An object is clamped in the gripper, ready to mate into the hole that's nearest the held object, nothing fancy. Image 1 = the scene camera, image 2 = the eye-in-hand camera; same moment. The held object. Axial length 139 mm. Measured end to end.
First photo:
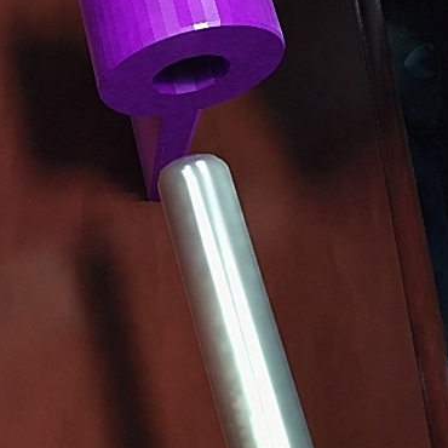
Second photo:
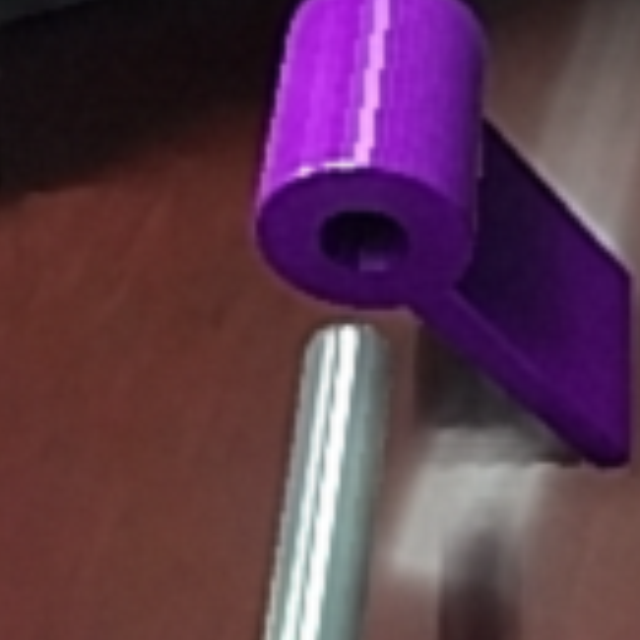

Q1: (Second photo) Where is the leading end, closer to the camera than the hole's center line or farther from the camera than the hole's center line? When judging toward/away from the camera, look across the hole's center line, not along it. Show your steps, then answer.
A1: The second photo: leading end at (351, 339), hole at (363, 241)
The first photo: leading end at (187, 161), hole at (190, 75)
Let g be the gap along the axis, d the offset away from the second photo's camera, and s the offset to the right in the second photo
s ≈ 0.0 mm
In the second photo it looks 11.5 mm out along the axis: 0.76 g + 0.65 d = 11.5
In the first photo it looks -3.3 mm across the axis (right is positive): -0.82 d + 0.57 s = -3.3
Solving: g = 11.7 mm, d = 4.0 mm
Answer: Farther
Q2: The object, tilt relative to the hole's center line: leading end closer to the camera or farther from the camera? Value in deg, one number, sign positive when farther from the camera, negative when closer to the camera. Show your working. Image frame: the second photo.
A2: Leading end at (351, 339)
30 mm back along its center line: (324, 558)
If it were straight, that would be at (322, 563)
The difference has a component of 4.7 px closer to the camera
At about 4.72 px/mm, that's 4.7 / 4.72 = 1.0 mm
Its tail end leans asin(1.0 / 30) = 2° that way, so its leading end points farther from the camera
Answer: 2
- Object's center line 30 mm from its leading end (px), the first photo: (248, 375)
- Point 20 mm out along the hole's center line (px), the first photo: (225, 207)
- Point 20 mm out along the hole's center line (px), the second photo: (346, 377)
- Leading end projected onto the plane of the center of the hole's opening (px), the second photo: (361, 263)
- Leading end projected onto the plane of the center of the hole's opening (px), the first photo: (169, 88)
